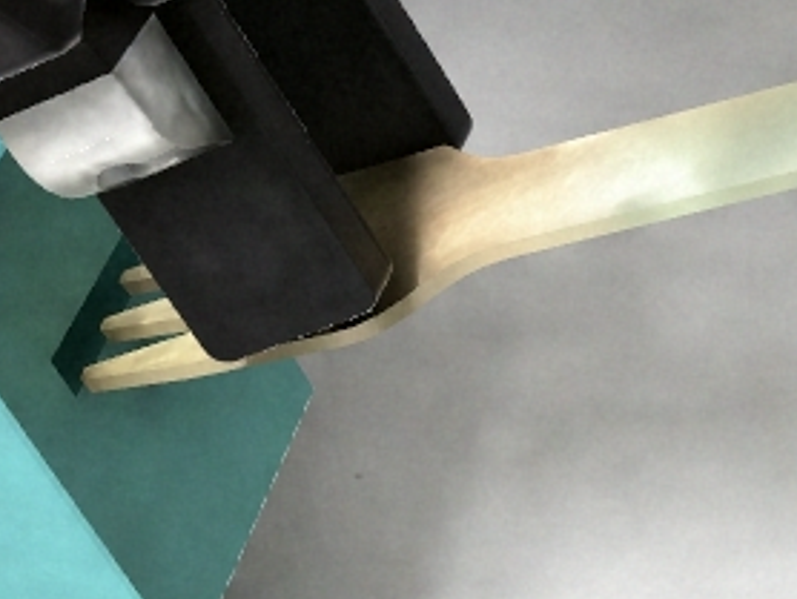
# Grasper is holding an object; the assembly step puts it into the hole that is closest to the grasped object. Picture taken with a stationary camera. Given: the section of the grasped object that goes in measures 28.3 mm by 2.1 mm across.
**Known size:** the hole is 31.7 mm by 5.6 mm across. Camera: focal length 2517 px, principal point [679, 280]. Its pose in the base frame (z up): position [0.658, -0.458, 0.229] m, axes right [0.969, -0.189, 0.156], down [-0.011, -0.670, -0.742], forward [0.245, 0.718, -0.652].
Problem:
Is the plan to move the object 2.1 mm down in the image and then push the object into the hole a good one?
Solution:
No. That move goes the wrong way. Twist the object 7° clockwise, as seen from its tail end. Move the object 2.1 mm up in the image. Then slide it straight in.
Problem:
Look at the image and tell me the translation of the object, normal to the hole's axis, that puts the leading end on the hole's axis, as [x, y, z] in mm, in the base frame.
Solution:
[0.0, 1.9, 1.2]
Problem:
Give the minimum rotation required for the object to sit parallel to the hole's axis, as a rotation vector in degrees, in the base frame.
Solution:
[1, 2, 0]
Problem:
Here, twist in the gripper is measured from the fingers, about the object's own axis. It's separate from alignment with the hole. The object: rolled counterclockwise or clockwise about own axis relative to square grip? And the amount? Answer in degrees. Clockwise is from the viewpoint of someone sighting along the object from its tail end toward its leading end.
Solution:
12° counterclockwise
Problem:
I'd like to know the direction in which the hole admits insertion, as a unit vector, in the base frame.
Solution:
[-0.79, 0.32, -0.52]
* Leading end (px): [116, 307]
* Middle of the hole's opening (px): [113, 288]
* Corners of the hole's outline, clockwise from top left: [149, 186], [171, 222], [75, 397], [50, 360]
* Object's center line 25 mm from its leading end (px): [299, 260]
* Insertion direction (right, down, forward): [-0.91, 0.18, 0.37]
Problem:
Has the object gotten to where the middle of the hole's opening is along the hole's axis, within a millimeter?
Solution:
Yes
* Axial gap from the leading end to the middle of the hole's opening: 0.3 mm
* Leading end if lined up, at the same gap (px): [115, 287]
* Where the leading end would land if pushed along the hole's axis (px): [114, 307]
